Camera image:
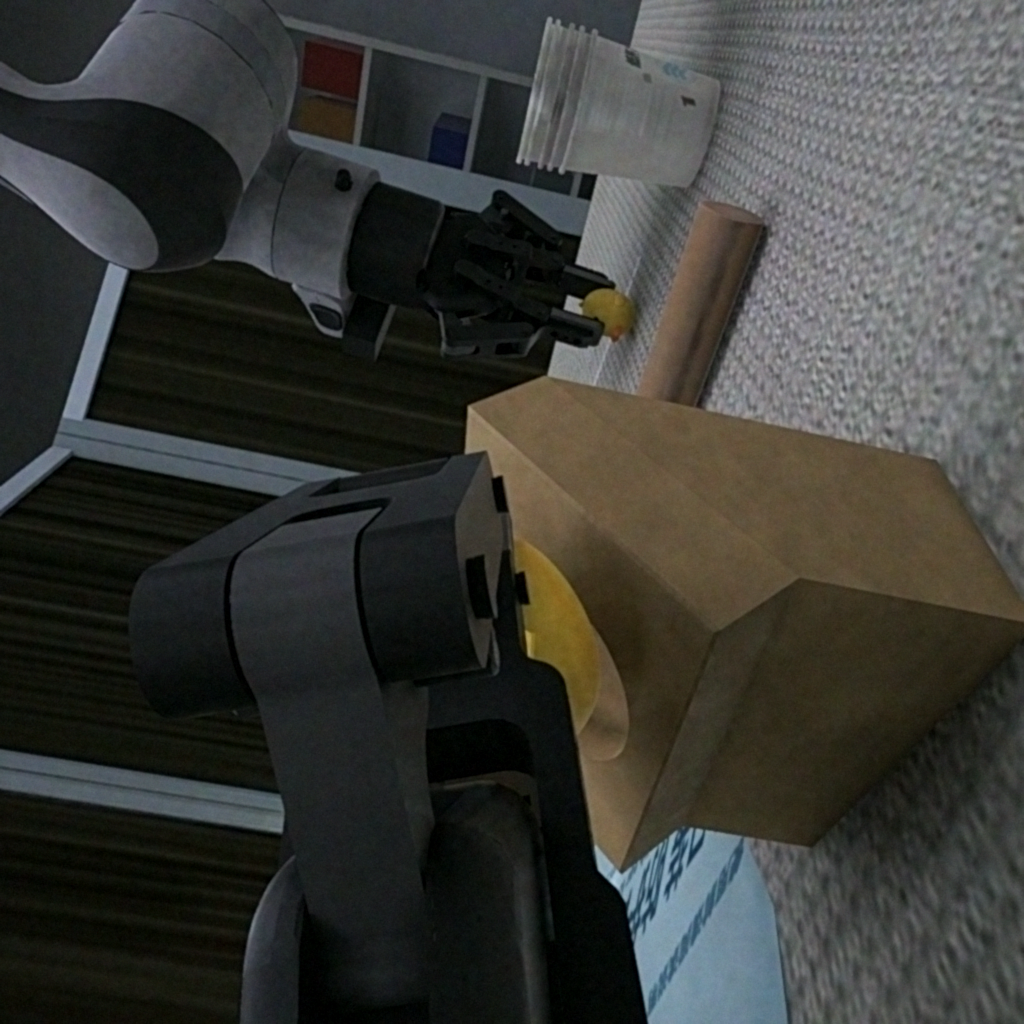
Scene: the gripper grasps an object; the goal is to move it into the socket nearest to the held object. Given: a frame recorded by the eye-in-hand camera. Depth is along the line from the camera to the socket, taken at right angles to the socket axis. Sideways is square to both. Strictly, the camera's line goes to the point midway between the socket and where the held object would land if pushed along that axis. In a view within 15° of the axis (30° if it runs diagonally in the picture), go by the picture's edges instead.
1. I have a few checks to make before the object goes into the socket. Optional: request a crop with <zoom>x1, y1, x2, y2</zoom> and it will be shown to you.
<zoom>310, 220, 920, 830</zoom>
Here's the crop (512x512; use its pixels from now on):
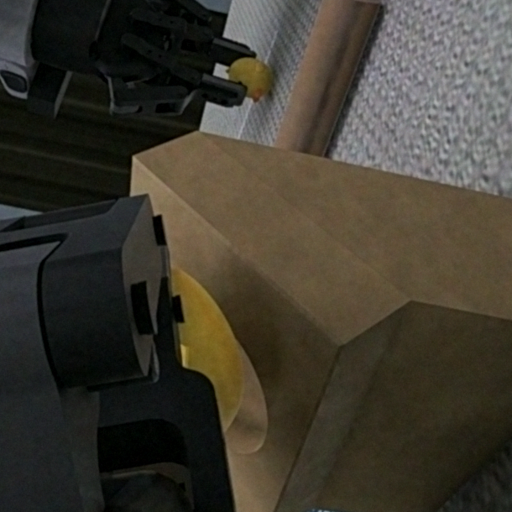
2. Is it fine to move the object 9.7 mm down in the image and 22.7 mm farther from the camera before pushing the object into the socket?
Yes. It's already straight, so go ahead.
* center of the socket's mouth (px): (204, 373)
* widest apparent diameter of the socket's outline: 182 px
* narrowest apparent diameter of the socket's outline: 82 px
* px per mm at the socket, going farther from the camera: 1.7
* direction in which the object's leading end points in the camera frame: [0.79, -0.38, 0.48]
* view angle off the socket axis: 63°
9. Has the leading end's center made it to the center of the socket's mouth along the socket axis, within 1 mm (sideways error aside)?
no
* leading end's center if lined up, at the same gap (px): (180, 387)
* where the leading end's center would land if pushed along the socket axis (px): (222, 318)
